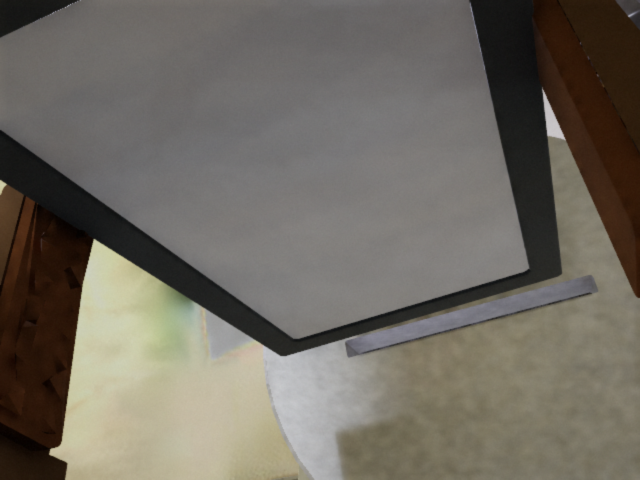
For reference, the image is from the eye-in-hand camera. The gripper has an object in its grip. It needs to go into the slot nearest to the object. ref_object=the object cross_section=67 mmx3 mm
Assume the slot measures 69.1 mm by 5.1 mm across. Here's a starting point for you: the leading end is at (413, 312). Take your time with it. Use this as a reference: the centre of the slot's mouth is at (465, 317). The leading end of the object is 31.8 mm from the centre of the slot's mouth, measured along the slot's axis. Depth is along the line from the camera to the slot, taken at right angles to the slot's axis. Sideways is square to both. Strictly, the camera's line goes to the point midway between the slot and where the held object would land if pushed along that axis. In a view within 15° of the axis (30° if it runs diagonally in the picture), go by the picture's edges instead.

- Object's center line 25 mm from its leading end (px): (384, 274)
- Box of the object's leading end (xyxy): [280, 263, 563, 357]
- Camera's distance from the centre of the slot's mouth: 18.6 cm
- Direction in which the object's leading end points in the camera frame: [0.35, 0.40, 0.85]
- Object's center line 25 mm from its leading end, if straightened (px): (385, 273)
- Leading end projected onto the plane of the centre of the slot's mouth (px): (439, 349)

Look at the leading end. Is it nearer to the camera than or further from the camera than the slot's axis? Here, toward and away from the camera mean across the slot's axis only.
Nearer

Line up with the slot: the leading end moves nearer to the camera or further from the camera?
Further

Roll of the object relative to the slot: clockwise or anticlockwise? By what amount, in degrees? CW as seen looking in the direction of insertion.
Anticlockwise, 1.0 degrees

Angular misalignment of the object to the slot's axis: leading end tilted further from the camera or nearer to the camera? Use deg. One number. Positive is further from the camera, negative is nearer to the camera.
0.0

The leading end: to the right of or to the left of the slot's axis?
Left

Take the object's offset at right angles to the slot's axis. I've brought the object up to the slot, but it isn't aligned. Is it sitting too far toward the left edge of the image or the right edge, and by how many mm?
The left edge, 10 mm
